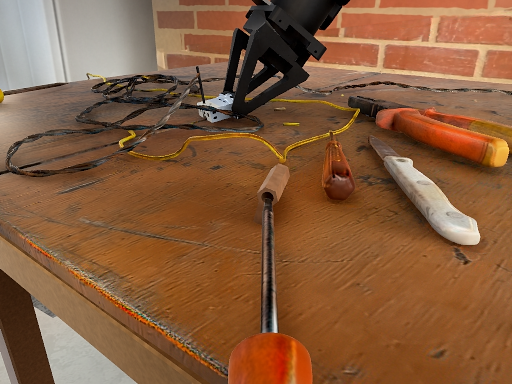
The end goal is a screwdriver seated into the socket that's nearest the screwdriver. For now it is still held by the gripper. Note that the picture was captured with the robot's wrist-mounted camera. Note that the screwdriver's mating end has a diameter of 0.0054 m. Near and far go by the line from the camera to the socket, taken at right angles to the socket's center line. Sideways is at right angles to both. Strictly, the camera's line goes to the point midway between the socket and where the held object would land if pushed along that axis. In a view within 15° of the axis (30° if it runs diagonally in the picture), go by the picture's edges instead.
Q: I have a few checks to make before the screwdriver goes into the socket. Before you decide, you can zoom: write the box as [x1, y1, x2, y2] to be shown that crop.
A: [210, 130, 310, 230]
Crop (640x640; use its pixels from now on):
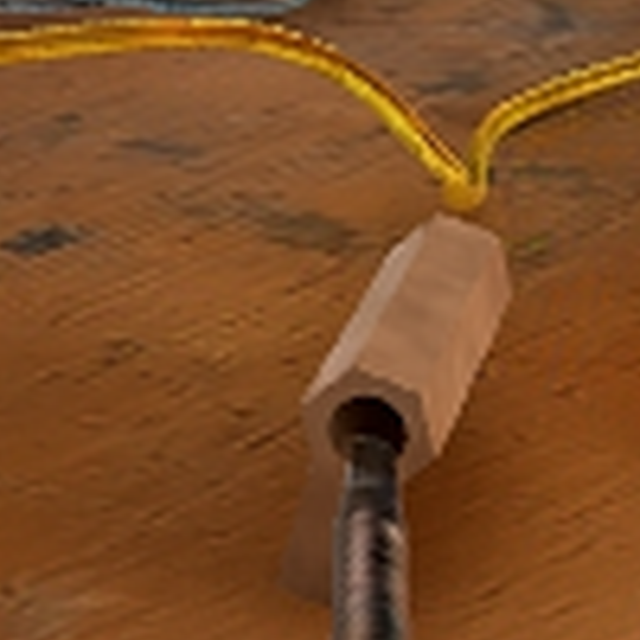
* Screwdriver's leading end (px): (368, 440)
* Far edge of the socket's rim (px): (350, 464)
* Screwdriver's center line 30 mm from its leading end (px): (372, 613)
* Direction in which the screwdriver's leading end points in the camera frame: [0.02, -0.38, 0.92]
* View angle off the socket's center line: 27 degrees
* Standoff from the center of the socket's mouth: 0.9 mm
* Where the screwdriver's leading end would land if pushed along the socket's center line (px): (371, 435)

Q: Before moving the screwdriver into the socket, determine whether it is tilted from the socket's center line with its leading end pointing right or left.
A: Left

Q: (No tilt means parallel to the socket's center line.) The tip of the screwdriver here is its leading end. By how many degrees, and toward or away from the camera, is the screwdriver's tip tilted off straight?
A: 6 degrees, away from the camera.
